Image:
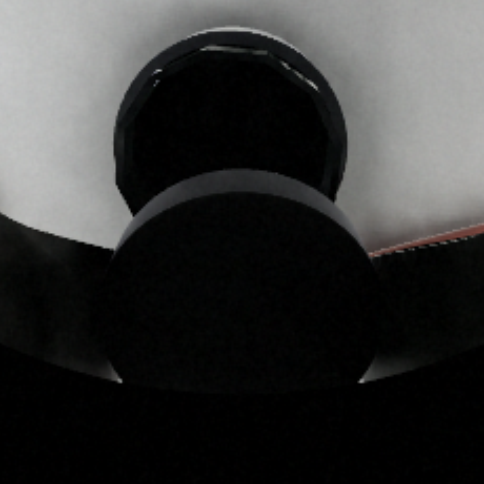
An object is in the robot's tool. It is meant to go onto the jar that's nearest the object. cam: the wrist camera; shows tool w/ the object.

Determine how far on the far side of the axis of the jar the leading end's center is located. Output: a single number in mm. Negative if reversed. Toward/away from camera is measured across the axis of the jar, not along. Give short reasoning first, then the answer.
Leading end at [240, 292], jar at [227, 165]
Gap along the axis ≈ 5.7 mm
Pushed straight on, it lands at [241, 279]
Its miss has a component of 111.9 px farther from the camera
Scale that way ≈ 5.06 px/mm
Offset = 111.9 / 5.06 = 22.1 mm
Answer: 22.1
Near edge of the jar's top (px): [236, 49]
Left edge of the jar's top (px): [113, 155]
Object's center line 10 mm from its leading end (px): [241, 321]
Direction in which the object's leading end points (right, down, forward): [-0.02, -0.23, 0.97]
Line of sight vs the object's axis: 29 degrees
